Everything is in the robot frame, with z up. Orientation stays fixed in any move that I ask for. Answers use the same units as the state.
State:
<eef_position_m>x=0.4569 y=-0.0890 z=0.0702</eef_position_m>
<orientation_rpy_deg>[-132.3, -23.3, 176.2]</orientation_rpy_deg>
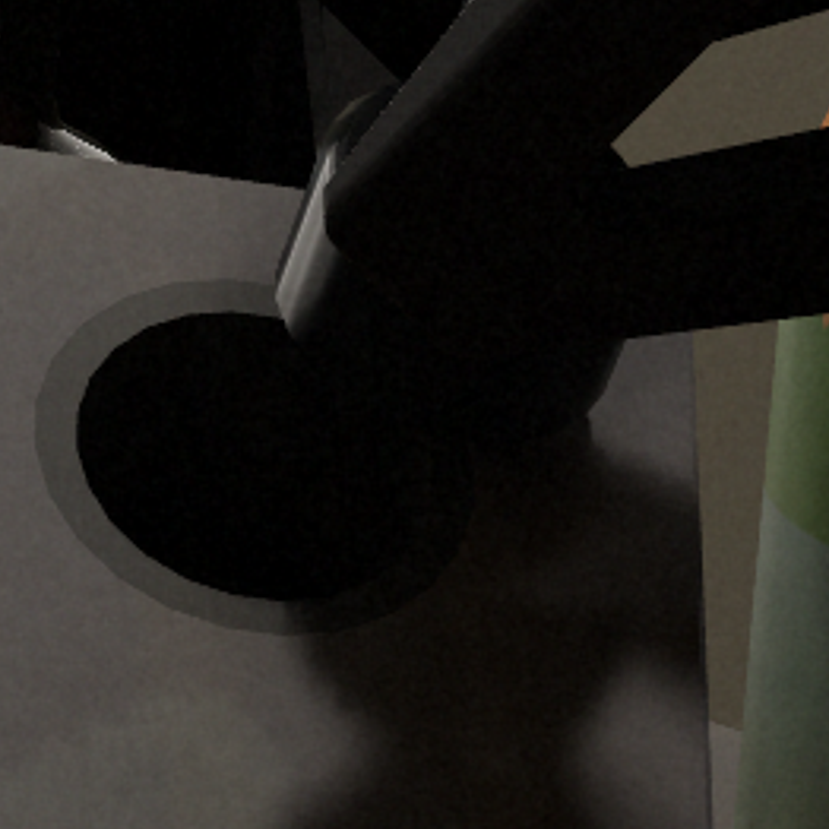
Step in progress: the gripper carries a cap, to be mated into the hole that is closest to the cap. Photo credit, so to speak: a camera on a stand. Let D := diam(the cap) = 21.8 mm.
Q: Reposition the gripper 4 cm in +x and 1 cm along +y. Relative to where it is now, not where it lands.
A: x=0.0400 y=0.0100 z=0.0000
